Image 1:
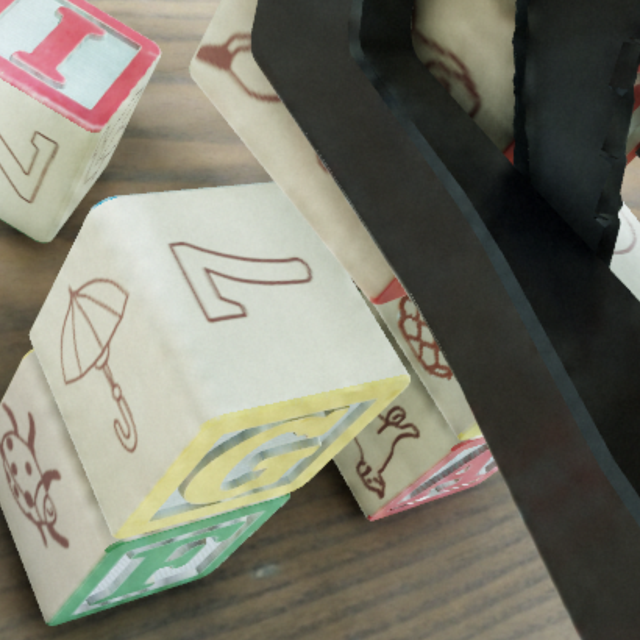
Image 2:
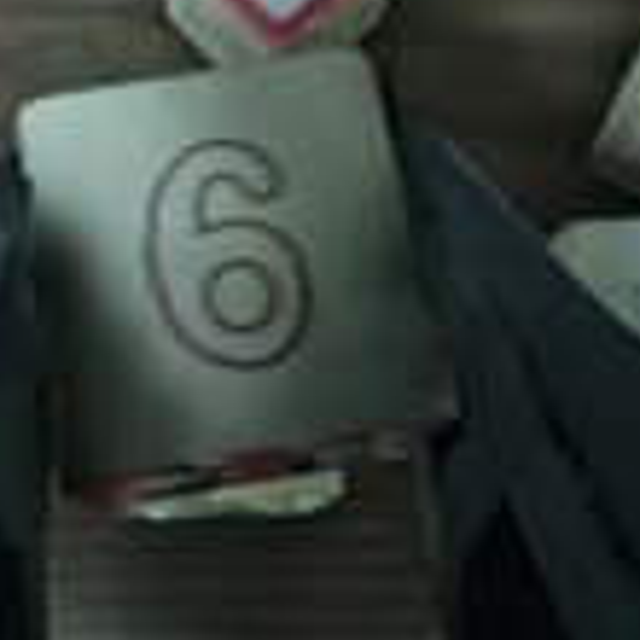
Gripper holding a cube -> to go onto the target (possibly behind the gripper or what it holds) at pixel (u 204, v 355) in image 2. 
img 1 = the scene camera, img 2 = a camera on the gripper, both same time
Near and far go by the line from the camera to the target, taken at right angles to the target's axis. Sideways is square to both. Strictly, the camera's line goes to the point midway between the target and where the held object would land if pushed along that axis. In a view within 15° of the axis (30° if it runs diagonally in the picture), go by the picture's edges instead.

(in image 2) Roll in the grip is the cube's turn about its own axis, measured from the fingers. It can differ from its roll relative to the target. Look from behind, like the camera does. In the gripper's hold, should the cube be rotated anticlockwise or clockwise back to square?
It should be rotated clockwise by 8 degrees.

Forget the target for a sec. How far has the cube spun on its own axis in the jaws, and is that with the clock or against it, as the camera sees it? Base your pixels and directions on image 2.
8 degrees against the clock

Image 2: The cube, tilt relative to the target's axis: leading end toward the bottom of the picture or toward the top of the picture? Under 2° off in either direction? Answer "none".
none

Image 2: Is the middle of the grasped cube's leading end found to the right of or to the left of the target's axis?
right

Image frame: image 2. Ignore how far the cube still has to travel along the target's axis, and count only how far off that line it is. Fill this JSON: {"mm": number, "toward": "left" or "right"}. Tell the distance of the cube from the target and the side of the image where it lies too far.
{"mm": 2.3, "toward": "right"}

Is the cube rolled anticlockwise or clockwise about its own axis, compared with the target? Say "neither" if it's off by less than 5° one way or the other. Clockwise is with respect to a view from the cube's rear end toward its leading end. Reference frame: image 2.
anticlockwise

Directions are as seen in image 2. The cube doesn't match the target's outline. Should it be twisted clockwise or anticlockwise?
clockwise
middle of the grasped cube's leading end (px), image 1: [370, 161]
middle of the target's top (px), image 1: [259, 286]
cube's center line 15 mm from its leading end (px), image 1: [456, 46]
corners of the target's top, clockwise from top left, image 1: [98, 194], [297, 177], [418, 377], [210, 424]
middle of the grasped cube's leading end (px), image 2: [224, 325]
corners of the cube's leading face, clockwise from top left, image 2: [62, 206], [333, 160], [405, 458], [99, 514]
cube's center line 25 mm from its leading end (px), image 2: [224, 262]
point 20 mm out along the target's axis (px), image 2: [201, 324]
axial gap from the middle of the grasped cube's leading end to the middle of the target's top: 21.1 mm
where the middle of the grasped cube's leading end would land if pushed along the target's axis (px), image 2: [224, 358]
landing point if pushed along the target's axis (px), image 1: [275, 286]

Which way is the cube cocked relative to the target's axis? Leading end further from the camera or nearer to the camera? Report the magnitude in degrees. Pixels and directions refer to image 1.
nearer, 1°
